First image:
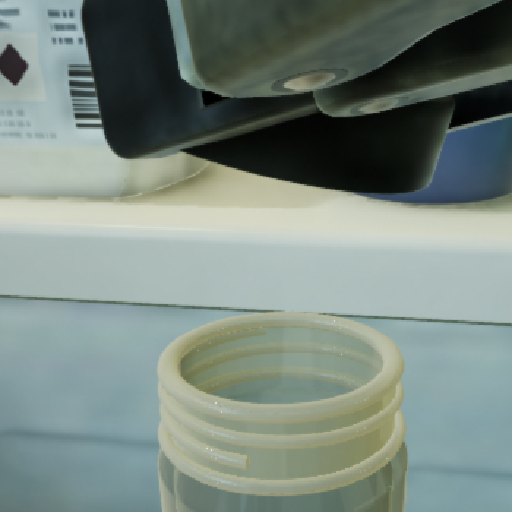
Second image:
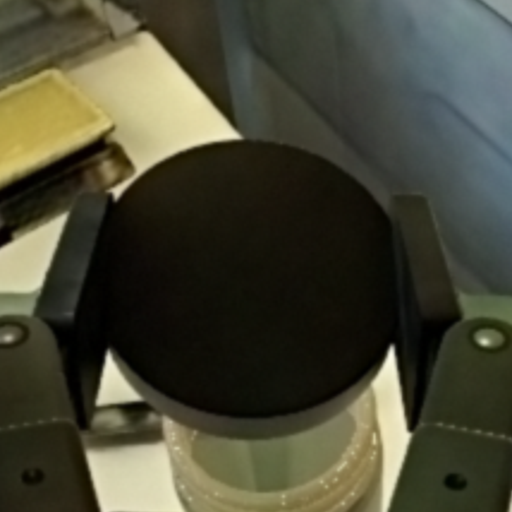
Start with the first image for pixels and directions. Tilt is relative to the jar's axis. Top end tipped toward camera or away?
toward
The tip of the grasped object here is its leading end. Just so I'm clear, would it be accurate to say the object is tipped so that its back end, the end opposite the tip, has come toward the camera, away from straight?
Yes
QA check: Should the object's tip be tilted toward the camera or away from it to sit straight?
The tip should be tilted 3.0° toward the camera.
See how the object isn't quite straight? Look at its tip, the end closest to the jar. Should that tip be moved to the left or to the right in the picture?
Right
